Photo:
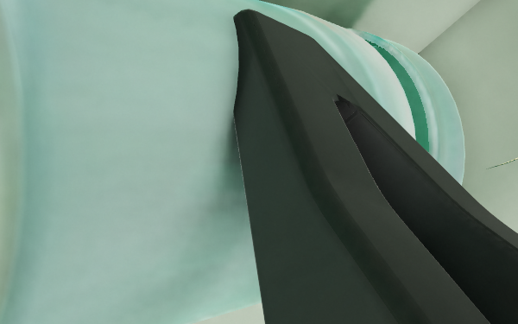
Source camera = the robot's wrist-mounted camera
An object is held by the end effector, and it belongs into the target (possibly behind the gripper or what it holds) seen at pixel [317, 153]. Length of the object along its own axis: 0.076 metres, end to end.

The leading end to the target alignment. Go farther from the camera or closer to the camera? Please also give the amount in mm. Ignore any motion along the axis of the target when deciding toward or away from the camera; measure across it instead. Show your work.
Leading end at (295, 148), target at (317, 153)
Gap along the axis ≈ 10.0 mm
Pushed straight in, it lands at (326, 155)
Its miss has a component of 9.6 px closer to the camera
Scale that way ≈ 4.14 px/mm
Offset = 9.6 / 4.14 = 2.3 mm
=> farther, 2.3 mm
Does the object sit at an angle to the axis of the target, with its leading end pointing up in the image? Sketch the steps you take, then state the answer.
Leading end at (295, 148)
50 mm back along its center line: (60, 154)
If it were straight, that would be at (37, 93)
The difference has a component of 54.0 px down in the image
At about 8.6 px/mm, that's 54.0 / 8.6 = 6.3 mm
Its back end leans asin(6.3 / 50) = 7° that way, so its leading end points up in the image
=> yes
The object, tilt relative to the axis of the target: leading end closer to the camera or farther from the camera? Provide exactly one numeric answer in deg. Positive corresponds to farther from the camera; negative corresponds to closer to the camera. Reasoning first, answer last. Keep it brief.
If it were straight, the object would be seen about 39° from end-on
It's seen about 32° from end-on
Its back end leans 39 - 32 = 7° closer to the camera, so its leading end points farther from the camera
=> 7
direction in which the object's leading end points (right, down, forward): [0.49, 0.02, 0.87]
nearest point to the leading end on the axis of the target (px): (285, 146)
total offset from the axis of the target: 2.3 mm
